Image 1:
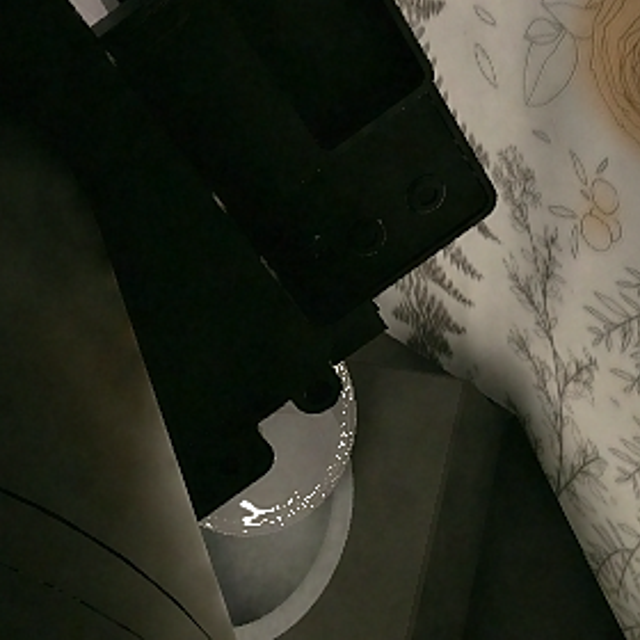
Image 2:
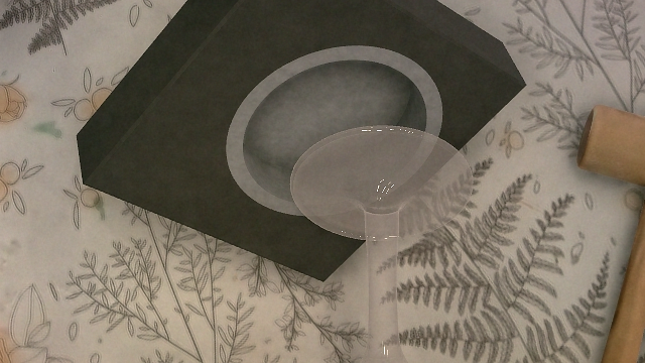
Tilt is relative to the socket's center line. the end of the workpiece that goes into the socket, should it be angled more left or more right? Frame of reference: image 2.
left

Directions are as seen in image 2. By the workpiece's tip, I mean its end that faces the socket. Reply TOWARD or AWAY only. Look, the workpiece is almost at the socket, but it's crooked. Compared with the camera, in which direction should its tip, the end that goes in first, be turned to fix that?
AWAY

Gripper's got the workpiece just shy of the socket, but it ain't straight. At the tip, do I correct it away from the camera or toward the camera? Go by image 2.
Away

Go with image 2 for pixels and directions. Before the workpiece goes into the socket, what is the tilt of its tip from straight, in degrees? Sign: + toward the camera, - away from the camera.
+4°

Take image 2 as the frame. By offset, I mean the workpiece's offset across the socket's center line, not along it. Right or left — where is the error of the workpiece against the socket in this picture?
Right

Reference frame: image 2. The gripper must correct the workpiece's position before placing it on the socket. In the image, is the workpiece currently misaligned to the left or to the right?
To the right

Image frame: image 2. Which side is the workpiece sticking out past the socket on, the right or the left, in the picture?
right

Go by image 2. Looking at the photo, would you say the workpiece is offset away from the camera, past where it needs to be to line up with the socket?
Yes
